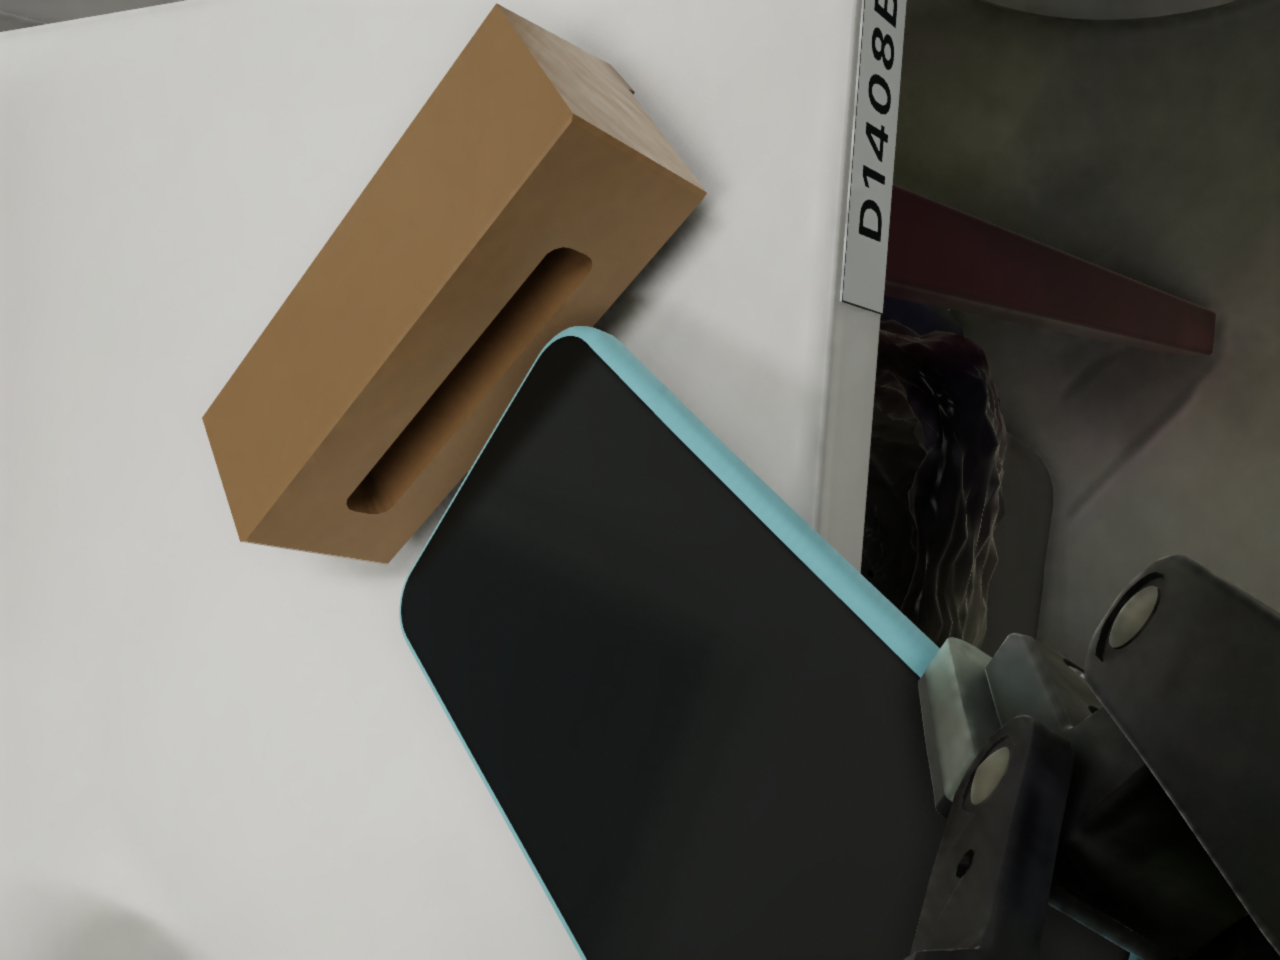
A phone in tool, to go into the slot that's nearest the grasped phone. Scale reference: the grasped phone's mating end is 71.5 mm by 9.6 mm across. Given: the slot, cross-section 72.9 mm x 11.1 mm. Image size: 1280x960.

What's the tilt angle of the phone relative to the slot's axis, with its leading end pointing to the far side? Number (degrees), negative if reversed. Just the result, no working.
12
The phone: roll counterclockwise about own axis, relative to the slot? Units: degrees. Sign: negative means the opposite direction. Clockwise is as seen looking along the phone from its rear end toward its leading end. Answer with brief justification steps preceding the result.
Across its leading end, its midline runs from (413, 590) to (564, 335)
Matched to the slot, that would run from (411, 590) to (566, 336)
So it's rolled about 1° counterclockwise
So: 1
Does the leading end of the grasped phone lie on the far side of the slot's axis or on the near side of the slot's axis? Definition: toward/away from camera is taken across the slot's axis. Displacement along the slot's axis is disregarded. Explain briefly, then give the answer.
Leading end at (486, 467), slot at (463, 390)
Gap along the axis ≈ 14.8 mm
Pushed straight in, it lands at (460, 414)
Its miss has a component of 20.1 px to the far side
Scale that way ≈ 3.33 px/mm
Offset = 20.1 / 3.33 = 6.0 mm
So: Far side
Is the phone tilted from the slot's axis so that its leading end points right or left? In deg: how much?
7 degrees left
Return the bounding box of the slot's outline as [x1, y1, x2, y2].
[352, 248, 586, 512]
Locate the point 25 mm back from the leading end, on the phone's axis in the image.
(542, 542)
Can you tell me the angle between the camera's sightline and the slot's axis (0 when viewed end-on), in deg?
49
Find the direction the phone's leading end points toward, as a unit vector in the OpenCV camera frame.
[-0.49, -0.54, 0.69]
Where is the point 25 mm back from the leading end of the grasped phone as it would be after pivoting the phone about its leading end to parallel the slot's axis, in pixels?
(534, 567)
